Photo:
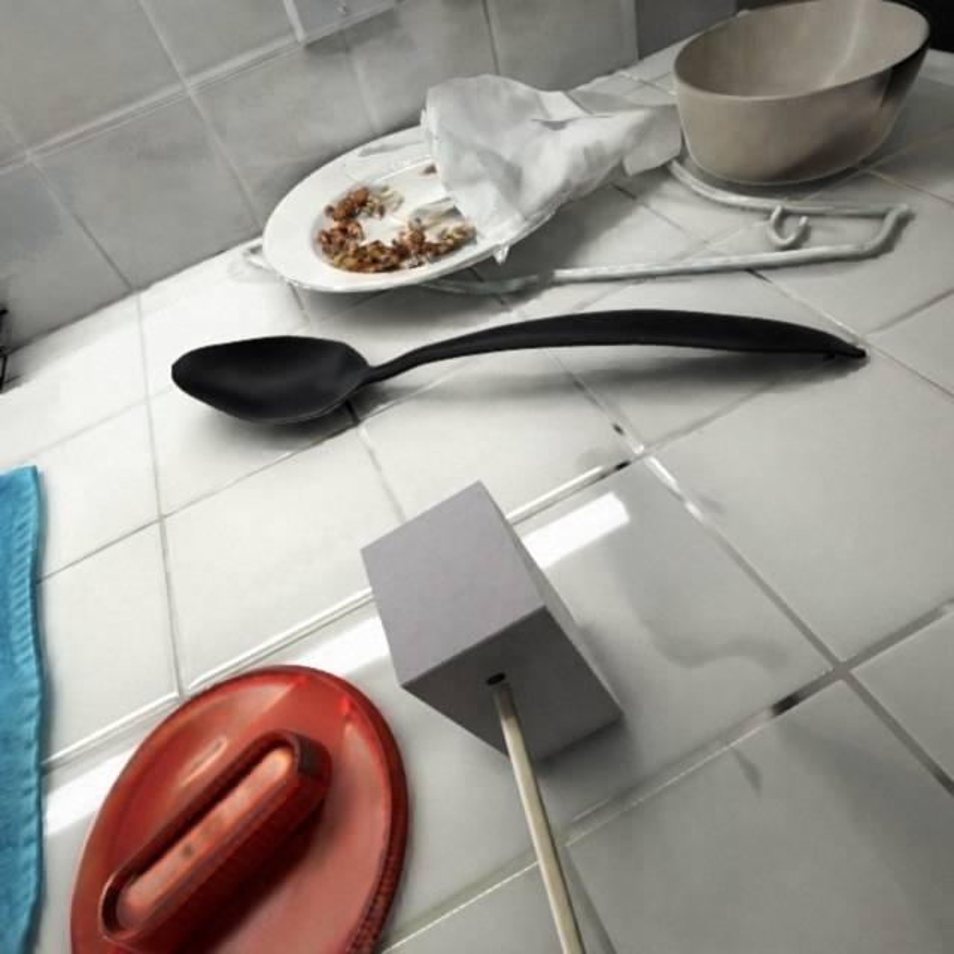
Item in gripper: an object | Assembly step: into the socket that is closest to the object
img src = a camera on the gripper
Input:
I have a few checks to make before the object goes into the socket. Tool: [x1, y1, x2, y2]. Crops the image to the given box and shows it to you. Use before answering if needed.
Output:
[430, 630, 620, 820]
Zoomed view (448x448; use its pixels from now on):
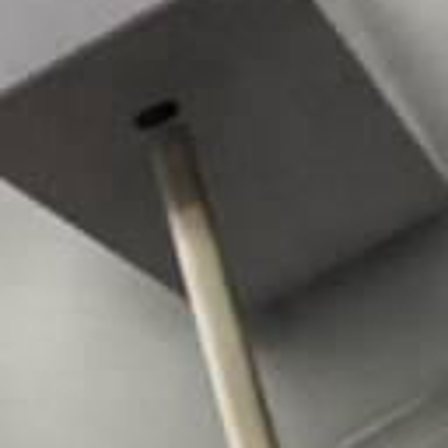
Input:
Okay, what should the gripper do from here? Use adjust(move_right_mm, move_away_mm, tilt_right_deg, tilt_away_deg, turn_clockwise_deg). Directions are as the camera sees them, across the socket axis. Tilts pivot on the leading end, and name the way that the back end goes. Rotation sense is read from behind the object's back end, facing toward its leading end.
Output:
adjust(-0.3, 2.7, 7, 0, 0)
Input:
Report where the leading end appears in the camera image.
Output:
[167, 134]
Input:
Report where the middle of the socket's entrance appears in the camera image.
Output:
[156, 115]
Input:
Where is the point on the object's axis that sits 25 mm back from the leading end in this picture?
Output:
[238, 388]
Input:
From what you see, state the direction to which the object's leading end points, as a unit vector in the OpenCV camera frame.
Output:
[-0.23, -0.70, 0.68]
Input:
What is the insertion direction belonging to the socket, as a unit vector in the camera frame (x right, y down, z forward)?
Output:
[-0.34, -0.67, 0.66]
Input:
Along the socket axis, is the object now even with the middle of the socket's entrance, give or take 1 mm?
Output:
No
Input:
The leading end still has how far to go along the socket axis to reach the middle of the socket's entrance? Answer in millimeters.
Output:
3.5 mm
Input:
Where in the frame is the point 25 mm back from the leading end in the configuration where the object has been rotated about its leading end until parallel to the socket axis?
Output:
[267, 377]
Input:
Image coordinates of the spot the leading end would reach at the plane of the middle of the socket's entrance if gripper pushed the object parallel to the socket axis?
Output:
[155, 103]
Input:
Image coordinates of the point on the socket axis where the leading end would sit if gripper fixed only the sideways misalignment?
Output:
[169, 145]
